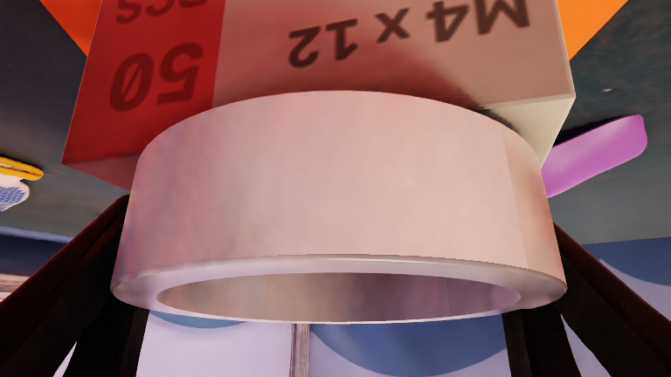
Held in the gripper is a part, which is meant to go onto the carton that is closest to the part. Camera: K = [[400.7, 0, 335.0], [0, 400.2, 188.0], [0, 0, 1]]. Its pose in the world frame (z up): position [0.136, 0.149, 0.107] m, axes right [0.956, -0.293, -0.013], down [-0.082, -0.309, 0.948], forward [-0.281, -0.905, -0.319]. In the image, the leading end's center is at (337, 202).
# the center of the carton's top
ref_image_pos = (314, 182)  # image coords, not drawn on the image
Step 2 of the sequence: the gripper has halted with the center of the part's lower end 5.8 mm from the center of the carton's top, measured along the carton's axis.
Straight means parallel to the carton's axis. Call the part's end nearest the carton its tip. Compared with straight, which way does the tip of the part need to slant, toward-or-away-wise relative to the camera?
Toward the camera

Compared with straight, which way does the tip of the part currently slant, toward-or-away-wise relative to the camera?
Away from the camera

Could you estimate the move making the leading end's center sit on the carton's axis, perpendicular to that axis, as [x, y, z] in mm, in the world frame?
[-6.2, -0.5, 0.0]

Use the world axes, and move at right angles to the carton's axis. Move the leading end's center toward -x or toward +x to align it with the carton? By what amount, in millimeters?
-x, 6 mm

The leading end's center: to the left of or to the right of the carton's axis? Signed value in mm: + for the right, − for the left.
6

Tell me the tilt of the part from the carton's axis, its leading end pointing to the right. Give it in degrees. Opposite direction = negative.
-1

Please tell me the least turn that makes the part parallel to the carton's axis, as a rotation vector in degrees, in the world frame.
[4, -2, 0]

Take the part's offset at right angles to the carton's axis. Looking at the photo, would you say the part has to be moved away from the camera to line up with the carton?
Yes

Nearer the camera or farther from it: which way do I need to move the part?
Farther from it.
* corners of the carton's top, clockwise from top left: (55, 164), (581, 96), (529, 197), (197, 220)
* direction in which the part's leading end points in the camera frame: [0.00, -0.92, 0.40]
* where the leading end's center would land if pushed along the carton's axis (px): (338, 179)
